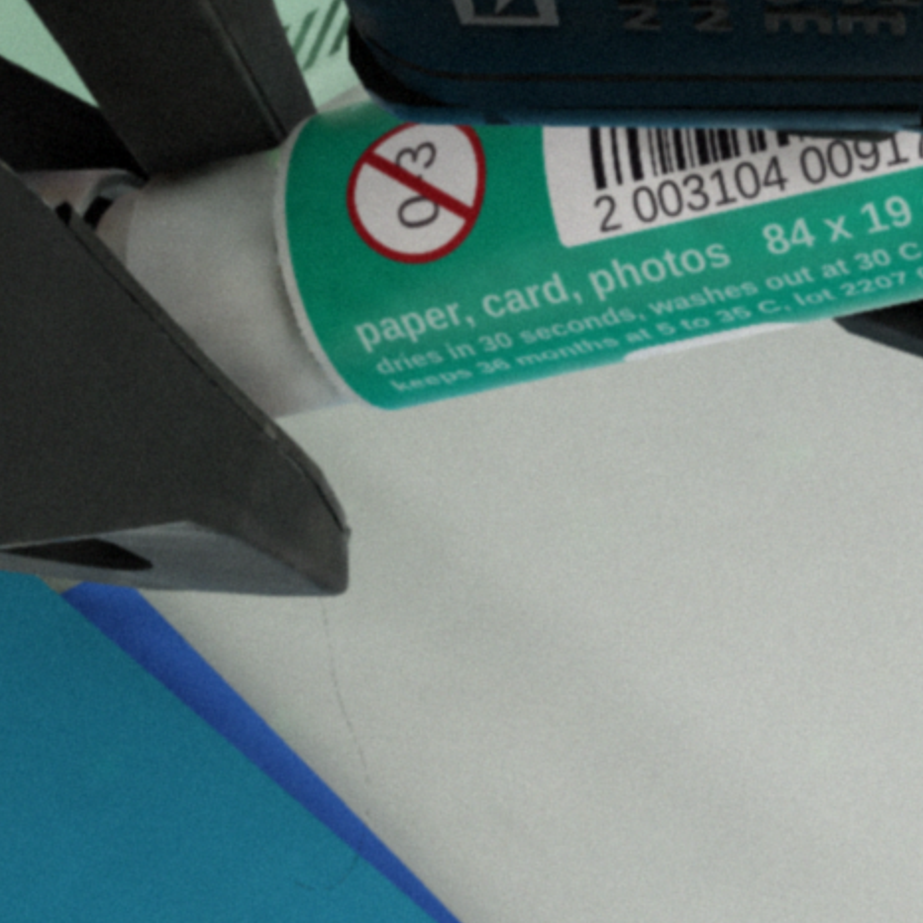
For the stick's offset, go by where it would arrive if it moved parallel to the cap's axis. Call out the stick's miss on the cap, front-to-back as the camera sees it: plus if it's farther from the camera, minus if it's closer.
-1.5 mm
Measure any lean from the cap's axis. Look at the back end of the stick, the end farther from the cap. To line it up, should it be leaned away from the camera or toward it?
Away
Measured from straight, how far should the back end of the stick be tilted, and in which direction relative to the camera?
6°, away from the camera
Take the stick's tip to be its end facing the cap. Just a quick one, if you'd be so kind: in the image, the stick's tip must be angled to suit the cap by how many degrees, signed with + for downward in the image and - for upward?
-11°
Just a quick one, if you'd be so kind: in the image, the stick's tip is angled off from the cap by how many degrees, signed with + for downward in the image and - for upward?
+11°
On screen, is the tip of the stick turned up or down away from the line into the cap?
down
